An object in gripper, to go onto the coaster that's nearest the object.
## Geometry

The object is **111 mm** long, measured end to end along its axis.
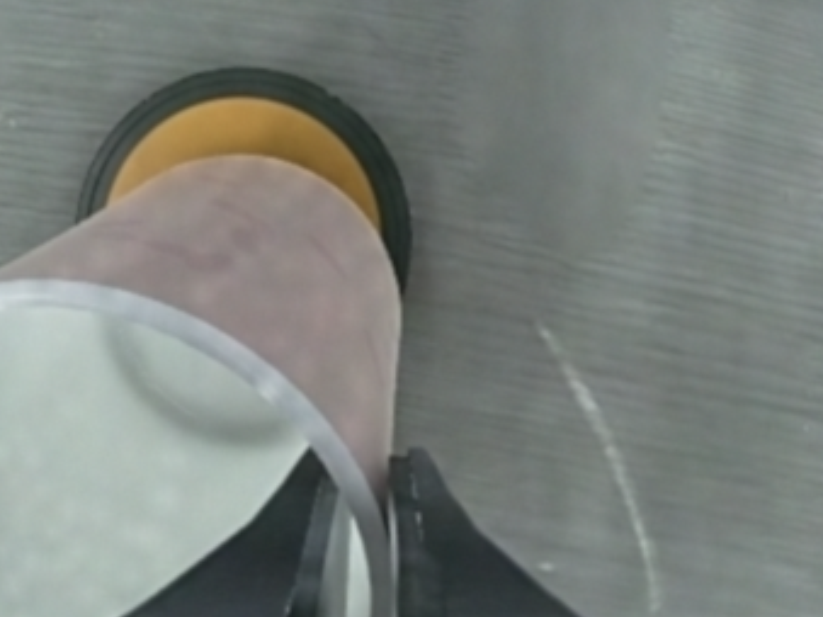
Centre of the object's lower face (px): (247, 300)
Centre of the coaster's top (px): (237, 240)
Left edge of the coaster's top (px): (73, 243)
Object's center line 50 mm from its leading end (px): (190, 393)
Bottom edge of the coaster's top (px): (241, 412)
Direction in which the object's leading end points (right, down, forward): [0.11, -0.47, 0.87]
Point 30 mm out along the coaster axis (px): (205, 249)
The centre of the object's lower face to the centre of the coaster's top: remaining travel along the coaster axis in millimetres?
Hard to tell when looking along the axis: about 10 to 36 mm. A look from the side would settle it.
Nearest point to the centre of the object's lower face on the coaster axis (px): (220, 245)
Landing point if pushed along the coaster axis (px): (263, 291)
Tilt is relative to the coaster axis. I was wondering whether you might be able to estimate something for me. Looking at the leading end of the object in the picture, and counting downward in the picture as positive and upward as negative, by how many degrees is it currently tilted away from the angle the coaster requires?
-12.9°
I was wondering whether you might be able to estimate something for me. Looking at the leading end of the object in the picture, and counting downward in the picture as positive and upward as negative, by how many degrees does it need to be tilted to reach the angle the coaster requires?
+12.9°
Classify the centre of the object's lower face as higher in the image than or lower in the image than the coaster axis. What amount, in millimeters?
Lower, 12 mm
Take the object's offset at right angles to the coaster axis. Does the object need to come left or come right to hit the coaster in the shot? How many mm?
Left, 6 mm
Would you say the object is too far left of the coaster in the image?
No
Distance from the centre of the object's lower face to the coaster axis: 14 mm
